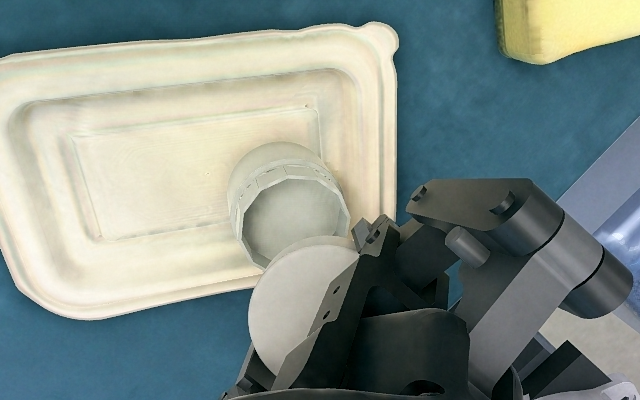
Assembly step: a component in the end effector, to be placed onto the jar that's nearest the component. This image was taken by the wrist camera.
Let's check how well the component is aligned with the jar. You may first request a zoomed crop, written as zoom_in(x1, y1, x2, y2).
zoom_in(110, 60, 450, 400)
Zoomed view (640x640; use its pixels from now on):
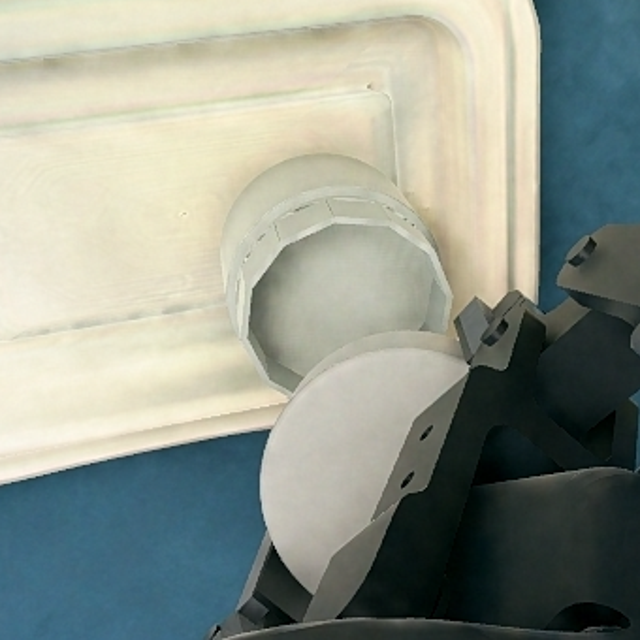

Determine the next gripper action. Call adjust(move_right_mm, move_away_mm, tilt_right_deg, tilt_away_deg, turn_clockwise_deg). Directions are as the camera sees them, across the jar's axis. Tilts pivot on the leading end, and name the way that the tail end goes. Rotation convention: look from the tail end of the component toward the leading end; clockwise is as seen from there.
adjust(-0.4, -19.5, 10, 20, 0)

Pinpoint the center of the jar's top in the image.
(349, 317)

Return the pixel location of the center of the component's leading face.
(409, 461)

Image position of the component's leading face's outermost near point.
(367, 335)

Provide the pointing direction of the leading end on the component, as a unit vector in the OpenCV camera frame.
[0.06, -0.13, 0.99]

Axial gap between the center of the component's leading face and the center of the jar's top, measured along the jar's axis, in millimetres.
29.5 mm

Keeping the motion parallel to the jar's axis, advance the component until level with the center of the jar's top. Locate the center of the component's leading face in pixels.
(378, 386)
